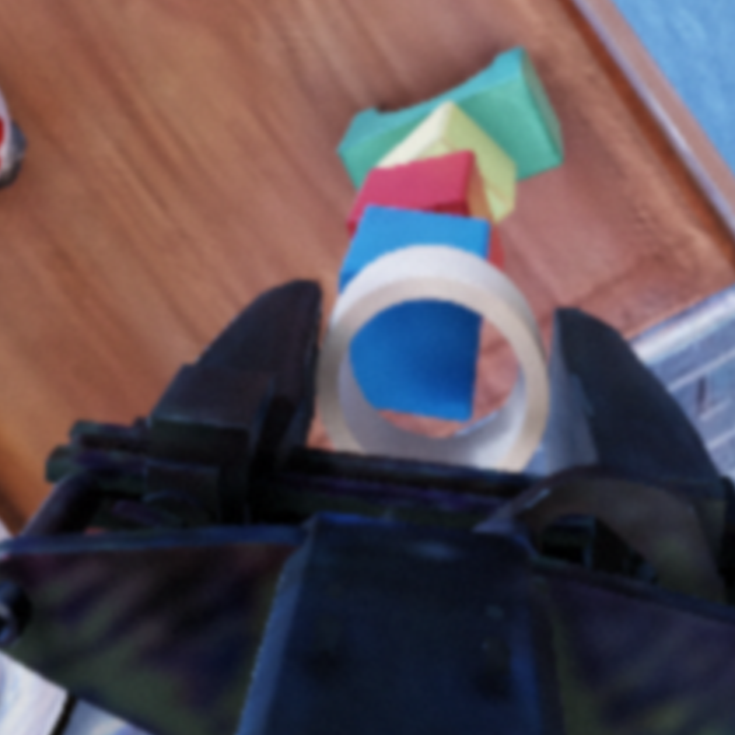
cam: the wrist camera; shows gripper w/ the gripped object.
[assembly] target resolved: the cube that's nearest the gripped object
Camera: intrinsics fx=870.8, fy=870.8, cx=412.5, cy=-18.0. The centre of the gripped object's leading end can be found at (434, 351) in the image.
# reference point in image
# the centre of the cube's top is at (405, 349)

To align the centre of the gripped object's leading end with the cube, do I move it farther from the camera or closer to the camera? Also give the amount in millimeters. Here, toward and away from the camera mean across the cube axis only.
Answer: farther, 6 mm
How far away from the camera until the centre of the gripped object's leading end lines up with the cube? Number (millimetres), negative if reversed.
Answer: +6
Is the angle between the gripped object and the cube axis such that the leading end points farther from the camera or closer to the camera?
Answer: farther
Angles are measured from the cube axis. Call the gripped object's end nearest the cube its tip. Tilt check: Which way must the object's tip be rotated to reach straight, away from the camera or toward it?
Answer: The tip must be rotated 10° toward the camera.
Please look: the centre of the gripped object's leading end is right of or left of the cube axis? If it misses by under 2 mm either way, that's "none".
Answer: right
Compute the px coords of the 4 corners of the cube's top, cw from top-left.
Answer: (338, 269), (485, 290), (471, 427), (329, 405)
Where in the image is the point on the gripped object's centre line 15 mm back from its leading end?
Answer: (431, 392)
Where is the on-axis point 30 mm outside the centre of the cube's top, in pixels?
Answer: (379, 460)
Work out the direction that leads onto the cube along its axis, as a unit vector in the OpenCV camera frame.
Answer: [0.13, -0.20, 0.97]
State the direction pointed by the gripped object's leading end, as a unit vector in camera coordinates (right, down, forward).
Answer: [0.05, -0.04, 1.00]
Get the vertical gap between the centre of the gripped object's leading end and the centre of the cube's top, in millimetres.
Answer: 7 mm
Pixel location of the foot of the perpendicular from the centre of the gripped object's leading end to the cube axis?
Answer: (400, 370)
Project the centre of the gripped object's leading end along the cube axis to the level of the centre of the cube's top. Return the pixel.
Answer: (438, 330)
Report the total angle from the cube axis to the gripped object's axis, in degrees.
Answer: 10°
